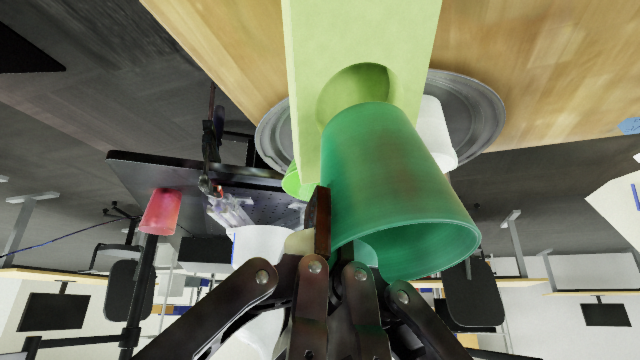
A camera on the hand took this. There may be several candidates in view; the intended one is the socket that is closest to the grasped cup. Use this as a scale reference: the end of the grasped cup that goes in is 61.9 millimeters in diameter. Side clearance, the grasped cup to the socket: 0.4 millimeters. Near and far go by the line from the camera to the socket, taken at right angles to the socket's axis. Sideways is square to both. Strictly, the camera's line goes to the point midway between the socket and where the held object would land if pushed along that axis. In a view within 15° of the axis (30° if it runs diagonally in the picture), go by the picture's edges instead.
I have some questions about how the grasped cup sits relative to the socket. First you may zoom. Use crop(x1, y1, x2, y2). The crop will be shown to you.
crop(220, 0, 570, 350)
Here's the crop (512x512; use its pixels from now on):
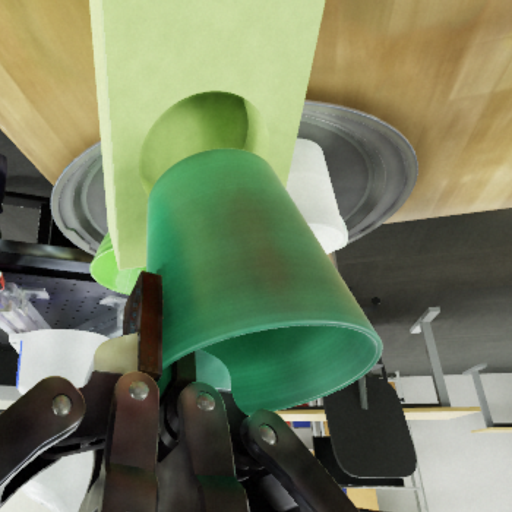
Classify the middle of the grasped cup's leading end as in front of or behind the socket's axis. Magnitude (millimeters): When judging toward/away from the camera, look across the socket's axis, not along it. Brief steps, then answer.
Leading end at [211, 197], socket at [205, 160]
Gap along the axis ≈ 22.8 mm
Pushed straight in, it lands at [196, 173]
Its miss has a component of 5.9 px away from the viewer
Scale that way ≈ 1.81 px/mm
Offset = 5.9 / 1.81 = 3.3 mm
So: Behind, 3.3 mm
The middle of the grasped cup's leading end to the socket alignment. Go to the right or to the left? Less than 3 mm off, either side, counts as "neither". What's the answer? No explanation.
Right
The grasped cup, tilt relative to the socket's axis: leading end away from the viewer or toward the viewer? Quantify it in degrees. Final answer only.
Toward, 9 degrees
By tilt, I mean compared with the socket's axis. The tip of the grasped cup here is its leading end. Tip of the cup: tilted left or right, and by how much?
Right by 12°
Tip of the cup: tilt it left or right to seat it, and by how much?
Left by 12°
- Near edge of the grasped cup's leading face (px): [180, 157]
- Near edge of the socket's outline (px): [170, 106]
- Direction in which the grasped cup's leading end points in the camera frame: [-0.11, -0.80, 0.59]
